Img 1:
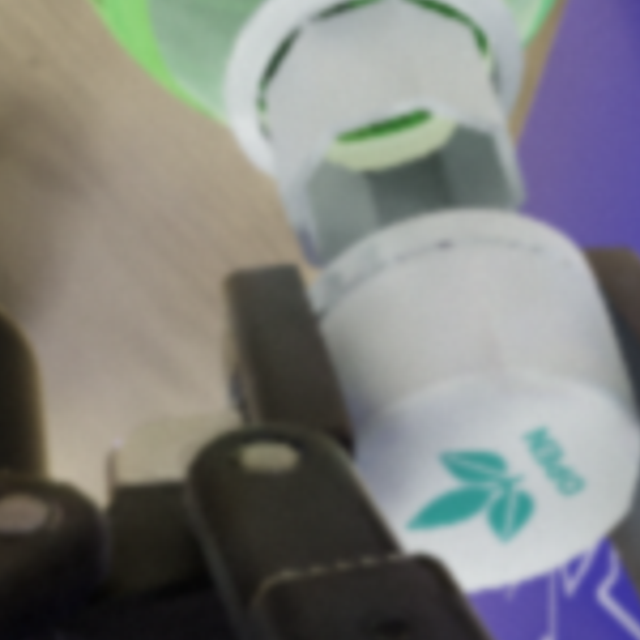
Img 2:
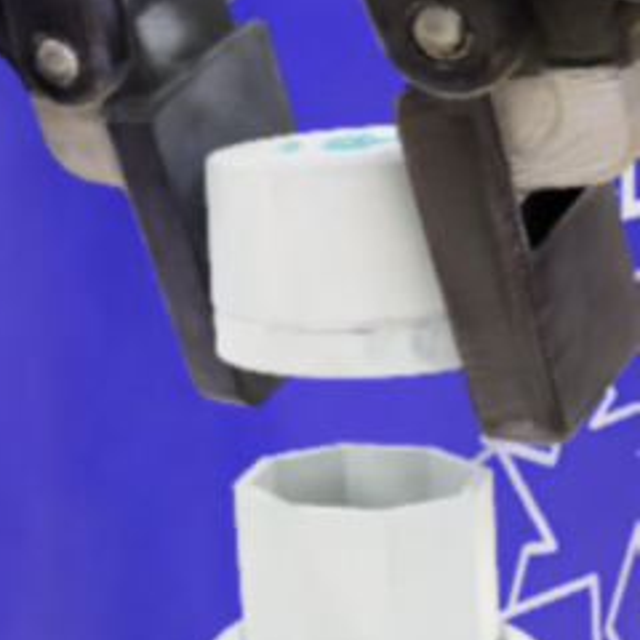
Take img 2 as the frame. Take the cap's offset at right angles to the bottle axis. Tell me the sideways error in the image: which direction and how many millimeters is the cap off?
Right, 1.3 mm
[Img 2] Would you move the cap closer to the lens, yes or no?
Yes
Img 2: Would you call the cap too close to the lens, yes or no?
No
